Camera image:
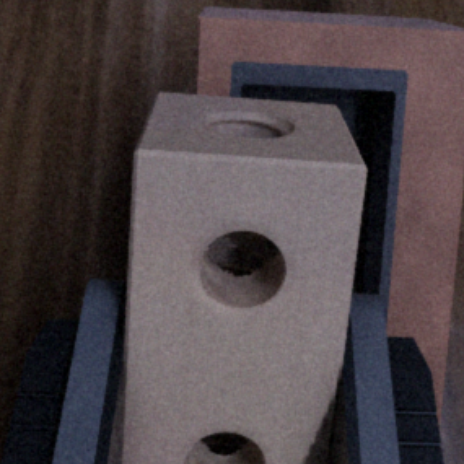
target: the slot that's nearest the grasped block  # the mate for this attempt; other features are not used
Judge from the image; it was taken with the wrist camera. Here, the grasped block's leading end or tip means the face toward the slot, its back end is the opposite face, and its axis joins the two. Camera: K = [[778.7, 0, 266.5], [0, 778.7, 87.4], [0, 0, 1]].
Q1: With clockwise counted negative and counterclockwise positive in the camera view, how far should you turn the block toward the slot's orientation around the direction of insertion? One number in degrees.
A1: +2°
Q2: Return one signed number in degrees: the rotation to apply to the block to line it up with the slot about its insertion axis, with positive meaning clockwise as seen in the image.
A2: -2
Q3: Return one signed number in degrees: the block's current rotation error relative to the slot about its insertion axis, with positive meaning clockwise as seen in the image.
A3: 2
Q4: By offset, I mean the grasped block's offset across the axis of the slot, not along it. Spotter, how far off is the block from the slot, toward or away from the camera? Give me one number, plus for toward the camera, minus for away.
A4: +5.3 mm
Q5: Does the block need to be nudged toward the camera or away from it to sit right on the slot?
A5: Away from it
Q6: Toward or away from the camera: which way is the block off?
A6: Toward the camera
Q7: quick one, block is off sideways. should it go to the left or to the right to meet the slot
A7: to the right
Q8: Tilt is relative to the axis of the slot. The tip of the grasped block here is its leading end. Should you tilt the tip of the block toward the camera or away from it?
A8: away
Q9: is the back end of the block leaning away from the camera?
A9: yes
